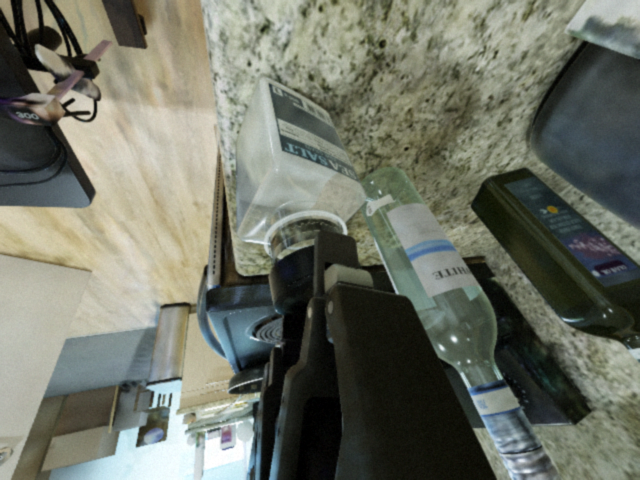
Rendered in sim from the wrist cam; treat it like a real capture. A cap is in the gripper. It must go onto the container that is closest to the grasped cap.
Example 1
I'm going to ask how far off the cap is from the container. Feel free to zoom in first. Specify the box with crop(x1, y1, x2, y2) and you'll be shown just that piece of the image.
crop(250, 190, 390, 330)
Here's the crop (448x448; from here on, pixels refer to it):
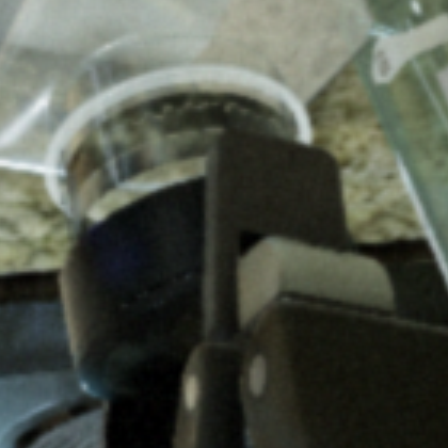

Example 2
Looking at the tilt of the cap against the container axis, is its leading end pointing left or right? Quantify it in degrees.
Left, 4 degrees

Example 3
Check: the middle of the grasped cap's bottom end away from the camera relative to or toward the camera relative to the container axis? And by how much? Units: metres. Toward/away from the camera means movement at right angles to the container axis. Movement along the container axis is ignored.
0.000 m

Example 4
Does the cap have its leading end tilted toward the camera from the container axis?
Yes

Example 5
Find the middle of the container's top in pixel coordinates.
(196, 228)

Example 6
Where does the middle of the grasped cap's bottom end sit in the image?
(202, 251)

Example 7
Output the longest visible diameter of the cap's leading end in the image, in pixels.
288 px

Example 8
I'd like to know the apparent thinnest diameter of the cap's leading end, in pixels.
130 px

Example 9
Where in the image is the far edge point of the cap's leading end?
(214, 306)

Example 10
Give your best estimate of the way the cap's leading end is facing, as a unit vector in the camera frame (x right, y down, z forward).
[-0.27, -0.80, 0.54]

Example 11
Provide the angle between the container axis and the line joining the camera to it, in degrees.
59 degrees

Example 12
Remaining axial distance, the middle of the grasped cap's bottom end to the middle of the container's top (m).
0.005 m

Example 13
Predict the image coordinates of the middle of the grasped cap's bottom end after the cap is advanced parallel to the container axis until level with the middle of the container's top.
(197, 228)
